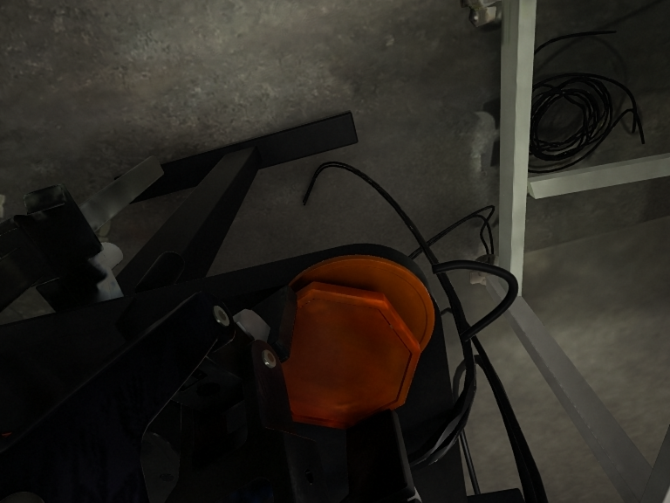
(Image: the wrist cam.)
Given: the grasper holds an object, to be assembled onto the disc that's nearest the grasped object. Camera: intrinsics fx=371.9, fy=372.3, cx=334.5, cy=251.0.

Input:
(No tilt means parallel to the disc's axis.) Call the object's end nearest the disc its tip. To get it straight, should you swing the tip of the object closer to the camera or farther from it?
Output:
closer

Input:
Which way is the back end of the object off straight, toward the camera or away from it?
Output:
Toward the camera, by 7°.

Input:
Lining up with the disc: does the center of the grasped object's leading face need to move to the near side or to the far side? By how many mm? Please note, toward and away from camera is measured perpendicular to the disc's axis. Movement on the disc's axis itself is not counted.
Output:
Near side, 6.3 mm

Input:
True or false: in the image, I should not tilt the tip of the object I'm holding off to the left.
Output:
False

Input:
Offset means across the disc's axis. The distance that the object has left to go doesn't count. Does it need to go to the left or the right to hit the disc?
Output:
right

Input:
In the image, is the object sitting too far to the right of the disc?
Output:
No
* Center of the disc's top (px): (354, 327)
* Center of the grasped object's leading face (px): (333, 355)
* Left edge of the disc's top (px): (273, 332)
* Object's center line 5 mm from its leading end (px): (333, 363)
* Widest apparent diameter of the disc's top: 162 px
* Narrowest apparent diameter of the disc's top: 122 px
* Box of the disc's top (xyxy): [273, 260, 434, 382]
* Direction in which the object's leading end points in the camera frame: [0.03, -0.39, 0.92]
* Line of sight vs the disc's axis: 42°
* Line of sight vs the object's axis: 38°
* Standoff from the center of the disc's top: 8.4 mm
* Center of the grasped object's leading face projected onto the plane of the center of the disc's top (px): (333, 340)
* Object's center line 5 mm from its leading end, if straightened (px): (334, 364)
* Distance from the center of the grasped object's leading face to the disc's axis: 11.0 mm
